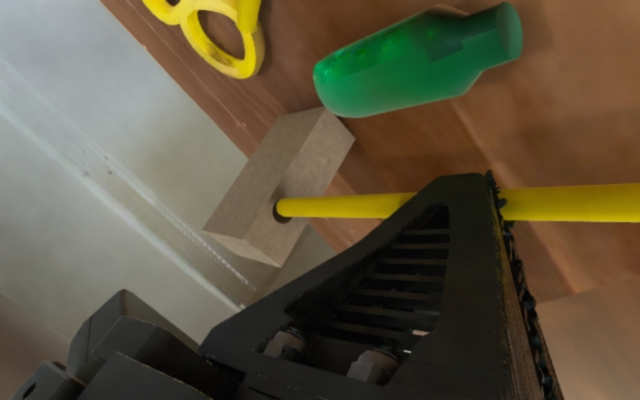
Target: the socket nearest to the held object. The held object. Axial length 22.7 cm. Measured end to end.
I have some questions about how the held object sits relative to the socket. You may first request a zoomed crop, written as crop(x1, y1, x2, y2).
crop(230, 150, 330, 250)
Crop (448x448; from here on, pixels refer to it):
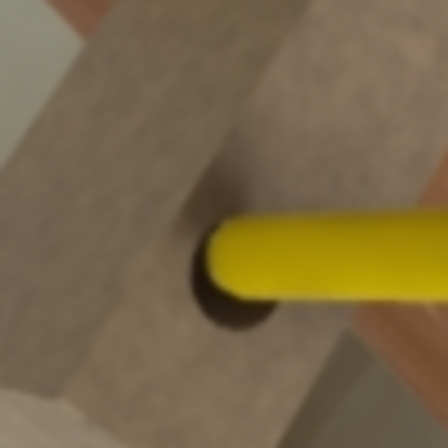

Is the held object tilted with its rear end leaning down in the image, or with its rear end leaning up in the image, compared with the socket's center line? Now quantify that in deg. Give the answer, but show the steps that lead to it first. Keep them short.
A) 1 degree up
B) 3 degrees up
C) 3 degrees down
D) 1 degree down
Leading end at (230, 256)
20 mm back along its center line: (363, 256)
If it were straight, that would be at (354, 267)
The difference has a component of 11.0 px up in the image
At about 11.3 px/mm, that's 11.0 / 11.3 = 1.0 mm
Its rear end leans asin(1.0 / 20) = 3° that way, so its leading end points down in the image
Answer: B

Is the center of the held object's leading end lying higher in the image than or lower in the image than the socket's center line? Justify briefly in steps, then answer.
Leading end at (230, 256), socket at (238, 274)
Gap along the axis ≈ 1.4 mm
Pushed straight in, it lands at (222, 256)
Its miss has a component of 17.1 px up in the image
Scale that way ≈ 10.23 px/mm
Offset = 17.1 / 10.23 = 1.7 mm
Answer: higher

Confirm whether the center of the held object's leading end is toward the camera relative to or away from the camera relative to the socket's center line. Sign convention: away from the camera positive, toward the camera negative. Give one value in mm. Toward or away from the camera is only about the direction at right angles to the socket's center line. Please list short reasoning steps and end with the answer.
Leading end at (230, 256), socket at (238, 274)
Gap along the axis ≈ 1.4 mm
Pushed straight in, it lands at (222, 256)
Its miss has a component of 17.8 px toward the camera
Scale that way ≈ 8.58 px/mm
Offset = 17.8 / 8.58 = 2.1 mm
Answer: -2.1

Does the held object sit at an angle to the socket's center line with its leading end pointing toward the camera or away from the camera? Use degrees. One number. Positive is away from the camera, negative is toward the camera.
-3

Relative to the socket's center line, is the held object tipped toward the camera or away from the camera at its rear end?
away
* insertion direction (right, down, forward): [-0.62, -0.03, 0.78]
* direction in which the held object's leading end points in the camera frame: [-0.66, 0.01, 0.75]
